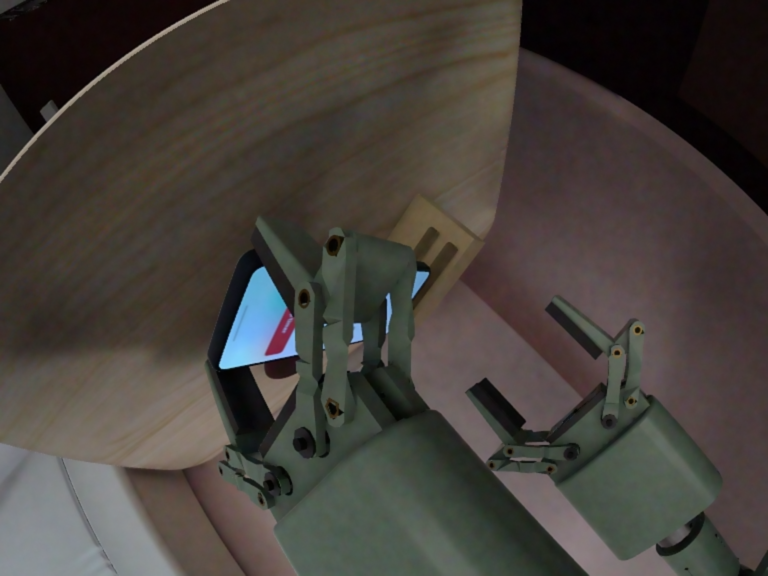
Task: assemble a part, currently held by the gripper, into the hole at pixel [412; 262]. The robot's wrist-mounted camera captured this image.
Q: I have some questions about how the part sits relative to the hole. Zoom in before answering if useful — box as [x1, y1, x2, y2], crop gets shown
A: [80, 136, 520, 576]
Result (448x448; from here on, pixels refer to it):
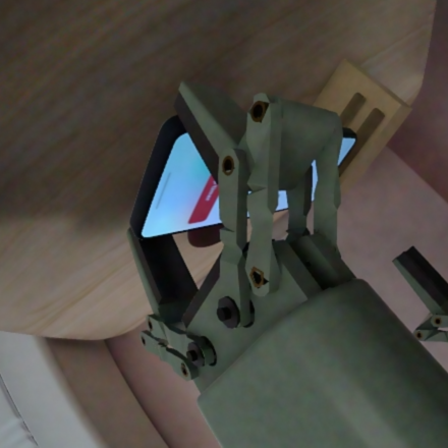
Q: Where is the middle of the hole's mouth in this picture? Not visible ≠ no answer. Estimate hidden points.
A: (338, 128)
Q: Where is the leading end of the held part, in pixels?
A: (331, 167)
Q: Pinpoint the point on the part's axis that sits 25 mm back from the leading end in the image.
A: (314, 169)
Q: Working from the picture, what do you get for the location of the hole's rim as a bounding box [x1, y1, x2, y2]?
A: [311, 90, 367, 165]
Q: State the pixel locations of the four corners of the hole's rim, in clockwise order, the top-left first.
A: (357, 90), (367, 99), (320, 165), (311, 156)
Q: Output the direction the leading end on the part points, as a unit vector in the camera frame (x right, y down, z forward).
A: [0.57, -0.02, 0.82]
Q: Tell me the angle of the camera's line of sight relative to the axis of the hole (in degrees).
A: 32.0
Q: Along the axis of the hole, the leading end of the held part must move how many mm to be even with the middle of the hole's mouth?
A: 31 mm
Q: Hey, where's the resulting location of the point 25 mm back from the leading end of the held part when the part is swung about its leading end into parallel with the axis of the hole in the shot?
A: (313, 168)
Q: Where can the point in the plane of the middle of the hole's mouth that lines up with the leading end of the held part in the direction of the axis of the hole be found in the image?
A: (350, 165)
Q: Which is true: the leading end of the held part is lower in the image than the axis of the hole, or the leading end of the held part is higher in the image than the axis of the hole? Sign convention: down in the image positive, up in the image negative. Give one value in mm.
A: 33
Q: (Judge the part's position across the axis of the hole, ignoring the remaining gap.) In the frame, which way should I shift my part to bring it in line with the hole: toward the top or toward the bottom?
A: top
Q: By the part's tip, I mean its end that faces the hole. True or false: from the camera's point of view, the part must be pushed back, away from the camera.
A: True
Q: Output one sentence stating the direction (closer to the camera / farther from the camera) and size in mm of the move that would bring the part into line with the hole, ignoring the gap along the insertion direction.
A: Move it 13 mm farther from the camera.
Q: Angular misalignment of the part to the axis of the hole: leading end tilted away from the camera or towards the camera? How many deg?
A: 1.6° away
